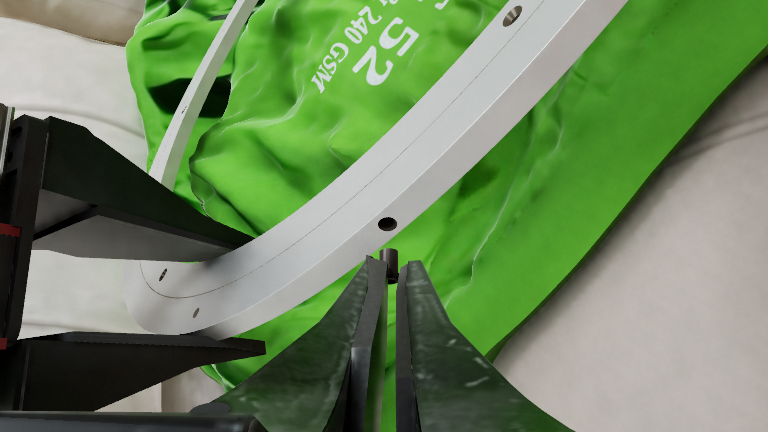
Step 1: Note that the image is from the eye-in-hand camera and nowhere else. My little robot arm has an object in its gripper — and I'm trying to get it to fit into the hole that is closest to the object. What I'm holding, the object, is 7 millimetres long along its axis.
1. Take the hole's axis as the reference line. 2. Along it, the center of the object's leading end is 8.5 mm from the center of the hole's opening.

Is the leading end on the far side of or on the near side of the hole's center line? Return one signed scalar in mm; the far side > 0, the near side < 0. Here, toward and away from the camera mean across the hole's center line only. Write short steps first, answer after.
Leading end at (388, 251), hole at (387, 224)
Gap along the axis ≈ 8.5 mm
Pushed straight in, it lands at (387, 226)
Its miss has a component of 1.9 px to the far side
Scale that way ≈ 3.18 px/mm
Offset = 1.9 / 3.18 = 0.6 mm
=> 0.6
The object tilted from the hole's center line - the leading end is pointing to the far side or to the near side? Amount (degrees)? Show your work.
Leading end at (388, 251)
10 mm back along its center line: (389, 294)
If it were straight, that would be at (389, 285)
The difference has a component of 11.9 px to the far side
At about 3.15 px/mm, that's 11.9 / 3.15 = 3.8 mm
Its tail end leans asin(3.8 / 10) = 22° that way, so its leading end points to the near side
=> 22° to the near side
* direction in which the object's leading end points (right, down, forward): [-0.01, -0.90, 0.44]
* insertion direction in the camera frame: [-0.02, -0.67, 0.75]
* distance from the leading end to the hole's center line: 0.6 mm
